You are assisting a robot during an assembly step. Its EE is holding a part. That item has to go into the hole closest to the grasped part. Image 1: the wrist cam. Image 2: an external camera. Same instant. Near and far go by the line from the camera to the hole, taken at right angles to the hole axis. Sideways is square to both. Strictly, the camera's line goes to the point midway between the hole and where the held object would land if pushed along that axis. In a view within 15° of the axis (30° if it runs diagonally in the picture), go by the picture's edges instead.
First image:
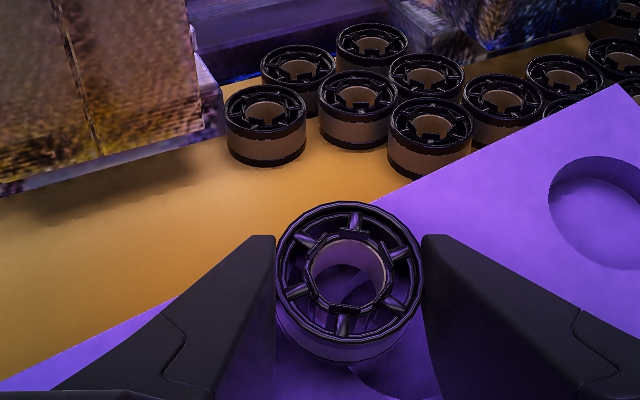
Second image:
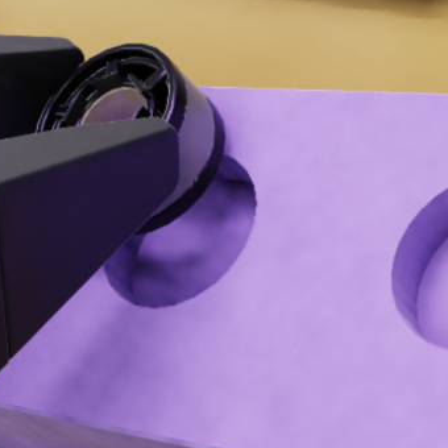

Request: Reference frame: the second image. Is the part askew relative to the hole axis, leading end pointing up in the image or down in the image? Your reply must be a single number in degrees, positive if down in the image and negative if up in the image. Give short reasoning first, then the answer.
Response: Leading end at (154, 162)
10 mm back along its center line: (117, 128)
If it were straight, that would be at (119, 127)
The difference has a component of 1.5 px down in the image
At about 6.67 px/mm, that's 1.5 / 6.67 = 0.2 mm
Its tail end leans asin(0.2 / 10) = 1° that way, so its leading end points up in the image
So: -1
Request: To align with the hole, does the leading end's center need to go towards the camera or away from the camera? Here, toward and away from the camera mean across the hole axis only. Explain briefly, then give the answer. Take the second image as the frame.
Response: The second image: leading end at (154, 162), hole at (177, 227)
The first image: leading end at (342, 296), hole at (406, 325)
Let g be the gap along the axis, d the offset away from the second image's camera, and s the offset downward in the second image
s ≈ -4.8 mm
In the second image it looks 9.6 mm out along the axis: 0.71 g + 0.71 d + 0.01 s = 9.6
In the first image it looks -12.5 mm across the axis (right is positive): -0.85 d + 0.52 s = -12.5
Solving: g = 1.8 mm, d = 11.8 mm
So: towards
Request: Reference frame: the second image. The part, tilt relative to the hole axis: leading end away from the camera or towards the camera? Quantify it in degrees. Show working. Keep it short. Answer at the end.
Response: If it were straight, the part would be seen about 47° from end-on
It's seen about 48° from end-on
Its tail end leans 48 - 47 = 1° away from the camera, so its leading end points towards the camera
So: towards, 1°
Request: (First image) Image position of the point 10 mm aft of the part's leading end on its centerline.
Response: (347, 277)
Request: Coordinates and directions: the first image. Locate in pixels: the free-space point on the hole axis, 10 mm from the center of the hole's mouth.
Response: (416, 306)
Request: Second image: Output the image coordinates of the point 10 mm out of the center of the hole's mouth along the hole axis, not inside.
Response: (142, 194)
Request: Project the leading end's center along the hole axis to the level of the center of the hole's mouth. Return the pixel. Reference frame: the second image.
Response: (160, 168)
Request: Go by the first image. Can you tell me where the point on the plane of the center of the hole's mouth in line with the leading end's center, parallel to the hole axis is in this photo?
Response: (342, 300)
